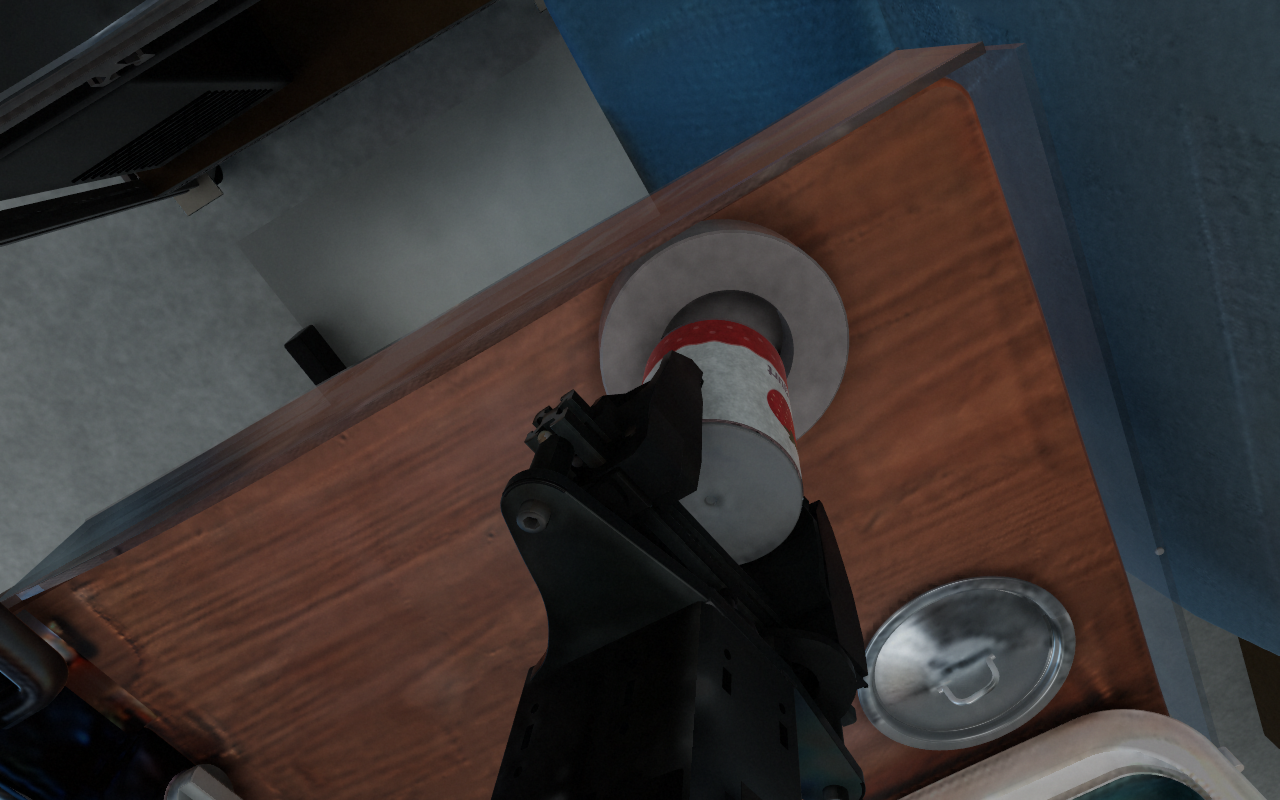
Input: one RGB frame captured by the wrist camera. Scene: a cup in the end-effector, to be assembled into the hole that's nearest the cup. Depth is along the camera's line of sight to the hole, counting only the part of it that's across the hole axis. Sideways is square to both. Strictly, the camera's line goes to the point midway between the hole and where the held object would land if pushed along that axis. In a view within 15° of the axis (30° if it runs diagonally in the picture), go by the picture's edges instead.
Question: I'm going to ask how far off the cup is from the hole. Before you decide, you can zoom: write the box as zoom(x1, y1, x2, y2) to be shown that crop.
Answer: zoom(530, 190, 890, 550)
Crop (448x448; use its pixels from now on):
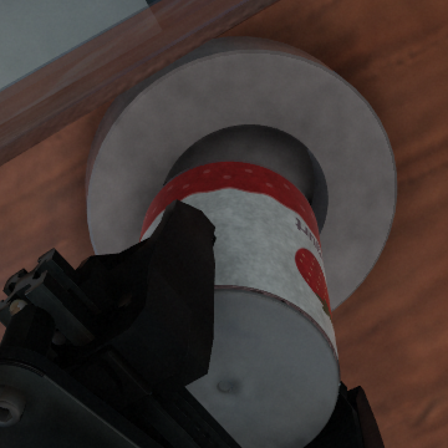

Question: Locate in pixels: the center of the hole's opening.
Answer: (244, 207)

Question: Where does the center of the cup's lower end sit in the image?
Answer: (229, 237)

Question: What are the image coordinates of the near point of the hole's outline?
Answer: (208, 134)

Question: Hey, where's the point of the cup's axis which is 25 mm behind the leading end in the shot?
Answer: (227, 290)

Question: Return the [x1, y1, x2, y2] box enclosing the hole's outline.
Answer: [159, 124, 327, 285]

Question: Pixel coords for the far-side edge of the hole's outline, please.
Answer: (277, 276)

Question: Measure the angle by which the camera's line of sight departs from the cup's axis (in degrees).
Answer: 29

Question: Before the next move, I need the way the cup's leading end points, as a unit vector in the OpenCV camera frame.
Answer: [0.10, -0.51, 0.86]

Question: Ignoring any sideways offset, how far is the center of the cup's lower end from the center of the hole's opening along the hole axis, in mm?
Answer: 15 mm

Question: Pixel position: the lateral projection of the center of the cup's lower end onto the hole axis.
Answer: (254, 228)

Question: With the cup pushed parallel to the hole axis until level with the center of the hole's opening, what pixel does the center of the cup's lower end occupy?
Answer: (219, 216)

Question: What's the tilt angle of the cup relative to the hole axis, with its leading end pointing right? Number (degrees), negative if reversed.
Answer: +12

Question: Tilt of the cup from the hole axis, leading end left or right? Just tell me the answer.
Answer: right

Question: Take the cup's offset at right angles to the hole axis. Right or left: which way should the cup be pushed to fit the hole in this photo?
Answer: It should be pushed to the right.

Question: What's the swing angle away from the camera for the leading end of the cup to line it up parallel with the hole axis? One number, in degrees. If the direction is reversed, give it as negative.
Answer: +2
